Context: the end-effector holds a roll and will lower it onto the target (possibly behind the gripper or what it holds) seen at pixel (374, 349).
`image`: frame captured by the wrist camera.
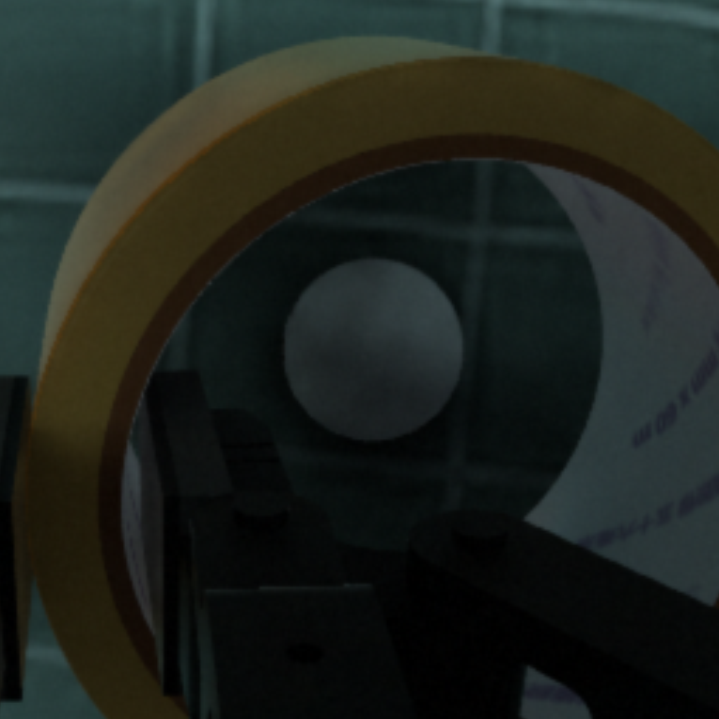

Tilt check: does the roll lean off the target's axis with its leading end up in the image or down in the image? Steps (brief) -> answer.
Leading end at (367, 361)
50 mm back along its center line: (450, 483)
If it were straight, that would be at (394, 387)
The difference has a component of 97.7 px down in the image
At about 8.97 px/mm, that's 97.7 / 8.97 = 10.9 mm
Its back end leans asin(10.9 / 50) = 13° that way, so its leading end points up in the image
Final answer: up
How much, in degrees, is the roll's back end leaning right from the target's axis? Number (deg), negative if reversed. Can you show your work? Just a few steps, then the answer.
Leading end at (367, 361)
50 mm back along its center line: (450, 483)
If it were straight, that would be at (394, 387)
The difference has a component of 59.4 px right
At about 8.9 px/mm, that's 59.4 / 8.9 = 6.7 mm
Its back end leans asin(6.7 / 50) = 8° that way, so its leading end points left
Final answer: 8
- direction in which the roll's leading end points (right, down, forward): [0.03, -0.21, 0.98]
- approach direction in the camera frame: [0.17, 0.01, 0.99]
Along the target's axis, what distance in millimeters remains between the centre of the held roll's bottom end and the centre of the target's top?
Hard to tell when looking along the axis: roughly 0 to 20 mm. A side view would help.
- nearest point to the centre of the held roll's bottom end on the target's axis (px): (380, 354)
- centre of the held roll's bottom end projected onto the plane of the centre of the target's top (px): (362, 356)
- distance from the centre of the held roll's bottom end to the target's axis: 2.2 mm
